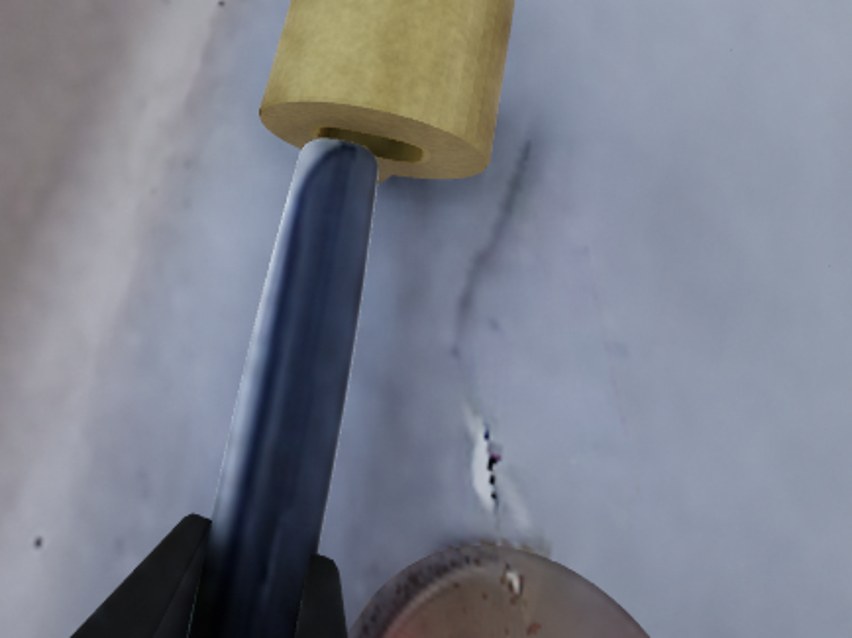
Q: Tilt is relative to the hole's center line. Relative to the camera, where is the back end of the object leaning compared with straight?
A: Toward the camera
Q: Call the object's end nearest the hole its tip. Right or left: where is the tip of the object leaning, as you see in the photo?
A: left
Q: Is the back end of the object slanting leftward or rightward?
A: It slants rightward.
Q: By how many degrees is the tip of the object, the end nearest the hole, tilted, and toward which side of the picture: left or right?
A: 2° to the left
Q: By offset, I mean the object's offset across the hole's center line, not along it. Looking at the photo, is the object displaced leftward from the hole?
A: Yes
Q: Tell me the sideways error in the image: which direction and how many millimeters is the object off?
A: Left, 4 mm
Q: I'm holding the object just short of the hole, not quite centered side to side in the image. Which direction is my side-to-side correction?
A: Rightward.
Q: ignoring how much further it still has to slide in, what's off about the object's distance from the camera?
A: it's too close
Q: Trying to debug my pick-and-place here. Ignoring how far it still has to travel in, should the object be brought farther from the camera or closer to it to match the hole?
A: Farther
